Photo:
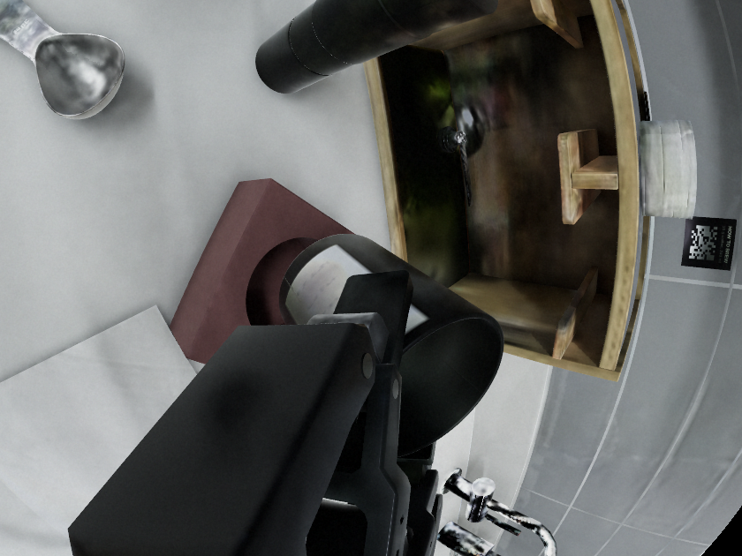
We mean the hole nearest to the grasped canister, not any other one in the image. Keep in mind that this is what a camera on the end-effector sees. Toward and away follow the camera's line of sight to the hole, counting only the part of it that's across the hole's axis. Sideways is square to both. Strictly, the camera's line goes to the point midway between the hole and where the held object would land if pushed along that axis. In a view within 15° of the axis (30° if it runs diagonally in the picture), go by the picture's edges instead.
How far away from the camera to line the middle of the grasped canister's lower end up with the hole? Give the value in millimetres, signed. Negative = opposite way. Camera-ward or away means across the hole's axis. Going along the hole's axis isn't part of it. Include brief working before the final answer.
Leading end at (336,290), hole at (300,295)
Gap along the axis ≈ 21.4 mm
Pushed straight in, it lands at (313,281)
Its miss has a component of 6.9 px further from the camera
Scale that way ≈ 1.47 px/mm
Offset = 6.9 / 1.47 = 4.7 mm
Answer: -4.7
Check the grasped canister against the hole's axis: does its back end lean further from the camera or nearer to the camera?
Nearer
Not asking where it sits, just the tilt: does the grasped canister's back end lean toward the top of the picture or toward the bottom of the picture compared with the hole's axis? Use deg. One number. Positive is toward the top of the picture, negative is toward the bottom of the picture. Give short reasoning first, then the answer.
Leading end at (336,290)
50 mm back along its center line: (386,344)
If it were straight, that would be at (410,315)
The difference has a component of 35.0 px toward the bottom of the picture
At about 2.46 px/mm, that's 35.0 / 2.46 = 14.2 mm
Its back end leans asin(14.2 / 50) = 16° that way, so its leading end points toward the top of the picture
Answer: -16
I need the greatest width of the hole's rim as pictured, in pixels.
116 px
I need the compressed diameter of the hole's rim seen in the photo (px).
96 px
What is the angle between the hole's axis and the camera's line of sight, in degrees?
35°
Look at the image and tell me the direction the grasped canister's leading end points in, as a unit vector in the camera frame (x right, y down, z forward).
[-0.40, -0.27, 0.88]
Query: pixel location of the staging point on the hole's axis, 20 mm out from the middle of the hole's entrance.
(320,305)
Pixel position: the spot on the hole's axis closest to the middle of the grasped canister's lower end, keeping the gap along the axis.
(322,305)
